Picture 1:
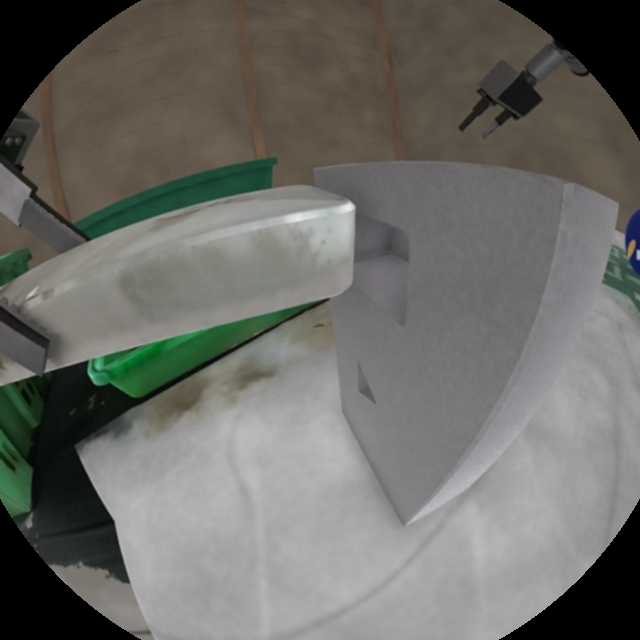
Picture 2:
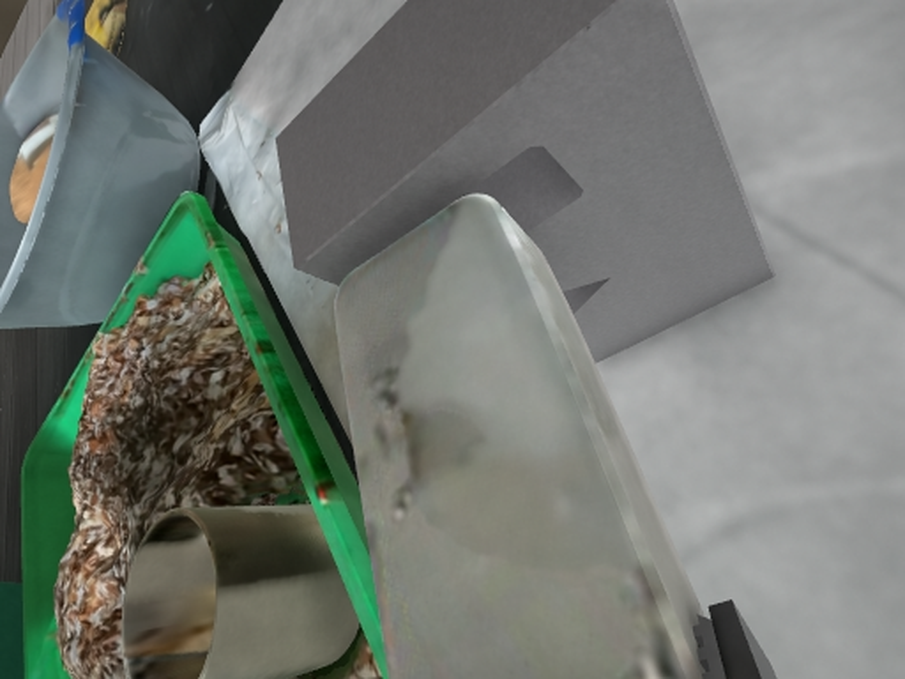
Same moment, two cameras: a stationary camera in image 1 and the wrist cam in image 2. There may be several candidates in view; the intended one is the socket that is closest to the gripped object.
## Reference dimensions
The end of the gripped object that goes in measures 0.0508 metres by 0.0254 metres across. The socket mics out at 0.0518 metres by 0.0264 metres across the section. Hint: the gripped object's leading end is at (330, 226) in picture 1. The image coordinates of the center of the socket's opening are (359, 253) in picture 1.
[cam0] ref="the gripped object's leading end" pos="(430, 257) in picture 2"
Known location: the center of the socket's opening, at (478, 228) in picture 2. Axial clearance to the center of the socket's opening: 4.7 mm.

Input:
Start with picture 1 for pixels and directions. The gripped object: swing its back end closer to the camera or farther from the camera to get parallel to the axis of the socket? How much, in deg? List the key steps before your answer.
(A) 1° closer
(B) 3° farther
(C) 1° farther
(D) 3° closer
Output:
Leading end at (330, 226)
50 mm back along its center line: (182, 255)
If it were straight, that would be at (185, 263)
The difference has a component of 2.1 px closer to the camera
At about 0.78 px/mm, that's 2.1 / 0.78 = 2.7 mm
Its back end leans asin(2.7 / 50) = 3° that way, so its leading end points farther from the camera
Final answer: B

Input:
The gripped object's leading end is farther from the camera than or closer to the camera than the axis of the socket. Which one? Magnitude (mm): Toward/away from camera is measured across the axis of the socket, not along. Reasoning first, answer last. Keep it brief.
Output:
Picture 1: leading end at (330, 226), socket at (359, 253)
Picture 2: leading end at (430, 257), socket at (478, 228)
Let g be the gap along the axis, d the offset away from picture 1's camera, and s the offset downward in picture 1
s ≈ -10.7 mm
In picture 1 it looks 7.6 mm out along the axis: 0.91 g + 0.41 d + 0.03 s = 7.6
In picture 2 it looks -13.9 mm across the axis (right is positive): -0.76 d + 0.66 s = -13.9
Solving: g = 4.7 mm, d = 9.0 mm
Final answer: 9.0 mm farther

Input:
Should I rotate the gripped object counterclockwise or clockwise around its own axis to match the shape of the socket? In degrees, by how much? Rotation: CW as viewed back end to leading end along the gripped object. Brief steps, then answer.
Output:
Across its leading end, its midline runs from (330, 191) to (330, 260)
Matched to the socket, that would run from (328, 190) to (331, 261)
So it's rolled about 6° clockwise
Final answer: 6° counterclockwise

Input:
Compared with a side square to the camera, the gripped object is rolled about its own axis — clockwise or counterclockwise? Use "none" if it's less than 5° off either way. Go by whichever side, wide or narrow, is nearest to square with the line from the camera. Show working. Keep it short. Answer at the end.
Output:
Across its leading end, its midline runs from (330, 191) to (330, 260)
Square to the camera, that would run from (325, 191) to (334, 262)
So it's rolled about 18° clockwise
Final answer: Clockwise

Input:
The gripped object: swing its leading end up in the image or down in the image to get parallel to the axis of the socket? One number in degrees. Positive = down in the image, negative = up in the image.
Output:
-3

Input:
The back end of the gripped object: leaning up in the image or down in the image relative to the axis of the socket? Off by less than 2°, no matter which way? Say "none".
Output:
Up

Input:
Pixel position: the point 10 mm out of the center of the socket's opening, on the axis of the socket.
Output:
(330, 260)

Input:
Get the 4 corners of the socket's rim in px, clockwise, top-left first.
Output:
(327, 204), (409, 231), (404, 329), (334, 265)

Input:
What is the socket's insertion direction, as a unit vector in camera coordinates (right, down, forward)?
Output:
[0.94, -0.28, 0.20]

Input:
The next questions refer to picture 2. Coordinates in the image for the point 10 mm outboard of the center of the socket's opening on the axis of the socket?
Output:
(488, 259)

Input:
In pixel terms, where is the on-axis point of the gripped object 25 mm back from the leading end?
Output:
(453, 338)

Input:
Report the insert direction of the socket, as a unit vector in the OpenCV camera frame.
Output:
[-0.25, -0.86, 0.44]

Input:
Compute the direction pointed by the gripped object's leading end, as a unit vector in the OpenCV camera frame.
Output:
[-0.23, -0.83, 0.51]

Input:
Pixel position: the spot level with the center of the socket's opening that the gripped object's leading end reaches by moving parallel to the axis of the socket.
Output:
(426, 243)

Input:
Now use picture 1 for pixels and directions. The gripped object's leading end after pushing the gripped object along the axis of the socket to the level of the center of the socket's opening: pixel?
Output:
(342, 224)

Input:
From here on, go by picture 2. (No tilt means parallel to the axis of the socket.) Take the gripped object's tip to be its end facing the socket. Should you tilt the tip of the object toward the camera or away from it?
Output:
toward

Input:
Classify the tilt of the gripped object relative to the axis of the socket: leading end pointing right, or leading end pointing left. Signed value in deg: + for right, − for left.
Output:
0
